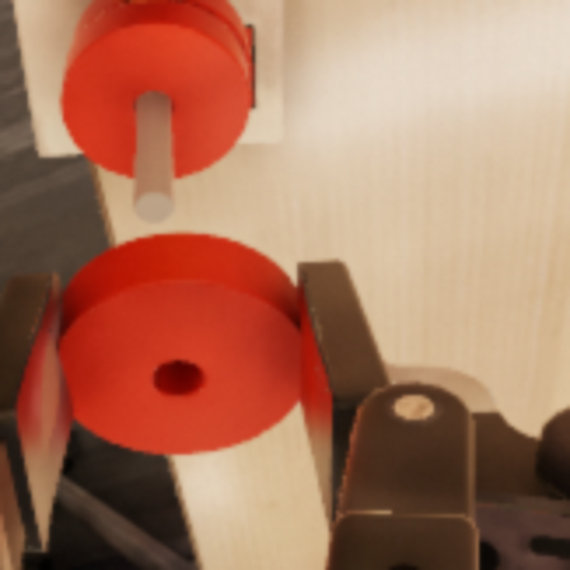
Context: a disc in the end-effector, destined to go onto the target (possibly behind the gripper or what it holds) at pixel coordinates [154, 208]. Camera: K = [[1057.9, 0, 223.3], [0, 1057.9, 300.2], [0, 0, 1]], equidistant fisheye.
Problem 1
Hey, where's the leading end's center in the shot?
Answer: (180, 325)
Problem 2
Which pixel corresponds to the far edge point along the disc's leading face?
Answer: (182, 406)
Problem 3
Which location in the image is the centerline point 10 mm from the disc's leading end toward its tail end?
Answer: (182, 375)
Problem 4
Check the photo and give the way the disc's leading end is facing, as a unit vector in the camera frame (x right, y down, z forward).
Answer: [-0.05, -0.69, 0.72]
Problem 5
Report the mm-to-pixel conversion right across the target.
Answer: 5.9
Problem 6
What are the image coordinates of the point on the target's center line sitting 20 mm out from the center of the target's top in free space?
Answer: (155, 289)
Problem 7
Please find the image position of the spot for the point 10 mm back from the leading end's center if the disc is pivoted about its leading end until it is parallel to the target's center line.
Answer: (182, 375)
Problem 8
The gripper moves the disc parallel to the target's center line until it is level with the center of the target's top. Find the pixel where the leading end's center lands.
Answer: (175, 201)
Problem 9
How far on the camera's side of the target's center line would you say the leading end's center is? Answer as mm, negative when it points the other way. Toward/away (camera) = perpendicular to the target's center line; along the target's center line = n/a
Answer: 1.6
